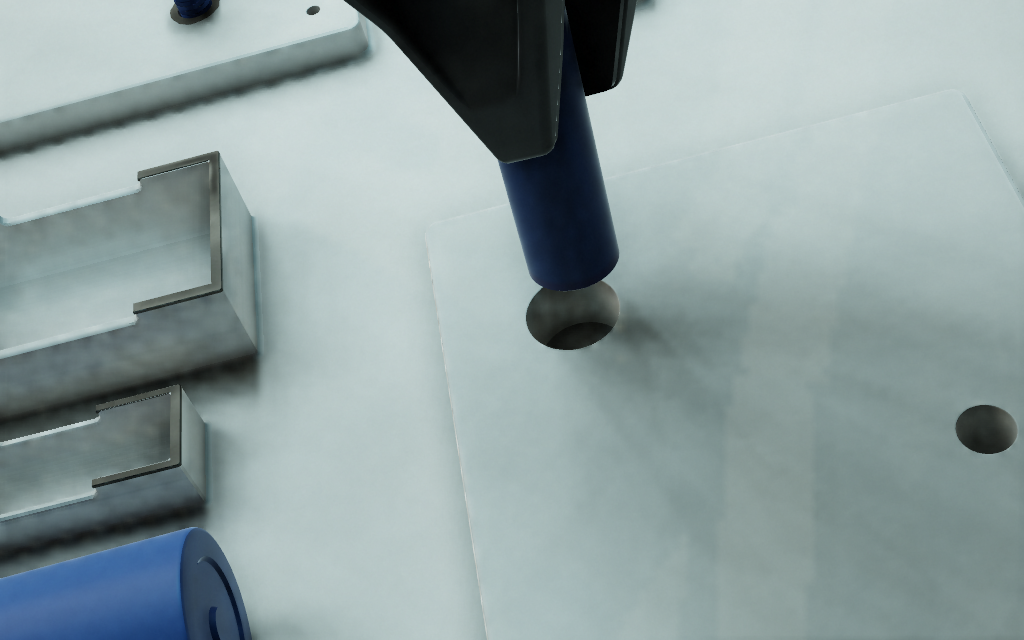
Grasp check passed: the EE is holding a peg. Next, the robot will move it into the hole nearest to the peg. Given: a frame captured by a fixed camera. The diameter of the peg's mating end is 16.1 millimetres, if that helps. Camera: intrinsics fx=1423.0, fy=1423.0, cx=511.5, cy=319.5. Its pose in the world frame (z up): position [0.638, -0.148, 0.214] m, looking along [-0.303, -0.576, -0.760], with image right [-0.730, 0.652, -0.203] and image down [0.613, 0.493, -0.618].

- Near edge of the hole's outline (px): (582, 347)

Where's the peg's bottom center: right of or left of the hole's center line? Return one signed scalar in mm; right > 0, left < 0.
2

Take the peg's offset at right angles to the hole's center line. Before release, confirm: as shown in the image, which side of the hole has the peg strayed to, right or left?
Right
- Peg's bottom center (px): (574, 261)

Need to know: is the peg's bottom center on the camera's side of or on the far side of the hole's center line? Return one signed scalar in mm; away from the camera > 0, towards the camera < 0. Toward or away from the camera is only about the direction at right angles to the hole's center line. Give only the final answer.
1
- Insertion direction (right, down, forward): [0.20, 0.62, 0.76]

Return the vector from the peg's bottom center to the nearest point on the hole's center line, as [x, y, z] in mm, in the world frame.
[2.9, -0.1, 0.0]
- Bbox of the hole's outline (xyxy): [526, 275, 619, 349]
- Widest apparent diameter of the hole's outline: 94 px
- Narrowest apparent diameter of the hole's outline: 72 px
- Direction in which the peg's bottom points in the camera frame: [0.22, 0.72, 0.65]
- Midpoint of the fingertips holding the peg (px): (566, 119)

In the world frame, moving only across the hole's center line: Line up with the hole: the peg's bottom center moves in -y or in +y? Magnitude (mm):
0 mm
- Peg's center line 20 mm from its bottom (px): (550, 170)

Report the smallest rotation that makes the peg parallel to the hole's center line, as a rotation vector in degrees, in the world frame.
[-7, 5, 0]
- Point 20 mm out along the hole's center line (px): (552, 237)

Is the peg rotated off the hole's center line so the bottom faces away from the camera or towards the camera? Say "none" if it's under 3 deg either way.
Towards

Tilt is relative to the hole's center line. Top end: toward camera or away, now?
away
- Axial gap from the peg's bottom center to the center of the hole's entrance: 11 mm
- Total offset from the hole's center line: 3 mm
